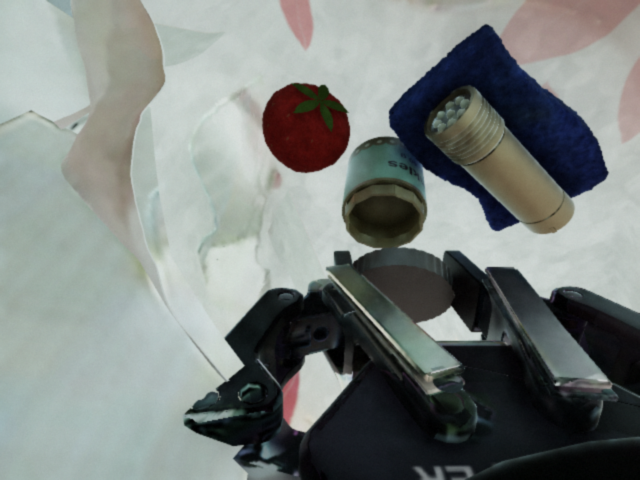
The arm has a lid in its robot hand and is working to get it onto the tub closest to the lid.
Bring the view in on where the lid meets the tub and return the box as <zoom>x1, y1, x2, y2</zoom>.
<zoom>300, 160, 490, 350</zoom>
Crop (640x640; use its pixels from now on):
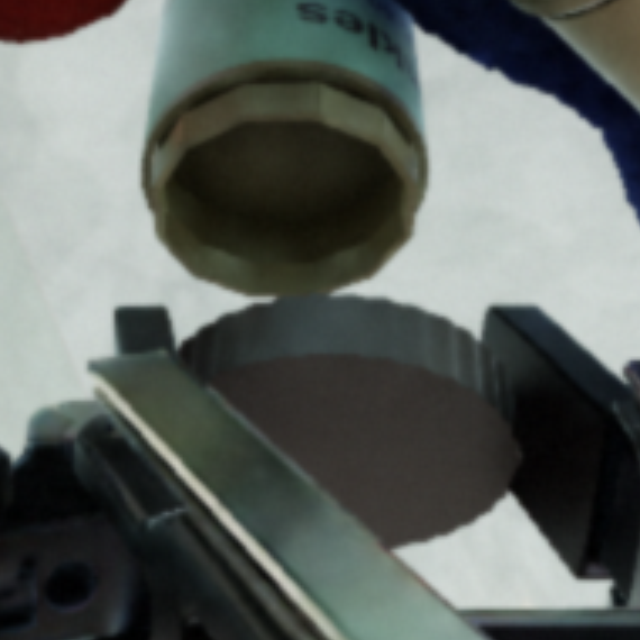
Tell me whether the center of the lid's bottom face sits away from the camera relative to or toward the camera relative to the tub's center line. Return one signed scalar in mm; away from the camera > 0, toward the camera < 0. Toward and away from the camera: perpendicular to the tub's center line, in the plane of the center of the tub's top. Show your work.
Leading end at (329, 405), tub at (281, 214)
Gap along the axis ≈ 34.9 mm
Pushed straight on, it lands at (325, 228)
Its miss has a component of 15.2 px away from the camera
Scale that way ≈ 4.37 px/mm
Offset = 15.2 / 4.37 = 3.5 mm
Answer: 3.5
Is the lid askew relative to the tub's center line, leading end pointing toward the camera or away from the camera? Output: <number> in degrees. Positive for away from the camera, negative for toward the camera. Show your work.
If it were straight, the lid would be seen about 54° from end-on
It's seen about 54° from end-on
Its tail end leans 54 - 54 = 0°
Answer: 0
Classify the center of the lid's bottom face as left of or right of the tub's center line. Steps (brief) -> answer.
Leading end at (329, 405), tub at (281, 214)
Gap along the axis ≈ 34.9 mm
Pushed straight on, it lands at (325, 228)
Its miss has a component of 44.1 px right
Scale that way ≈ 6.34 px/mm
Offset = 44.1 / 6.34 = 7.0 mm
Answer: right
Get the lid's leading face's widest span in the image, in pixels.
354
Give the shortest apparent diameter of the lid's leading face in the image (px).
204
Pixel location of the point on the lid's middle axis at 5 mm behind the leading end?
(330, 434)
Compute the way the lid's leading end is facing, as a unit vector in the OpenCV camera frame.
[0.14, -0.74, 0.66]
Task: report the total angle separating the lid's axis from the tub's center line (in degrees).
1
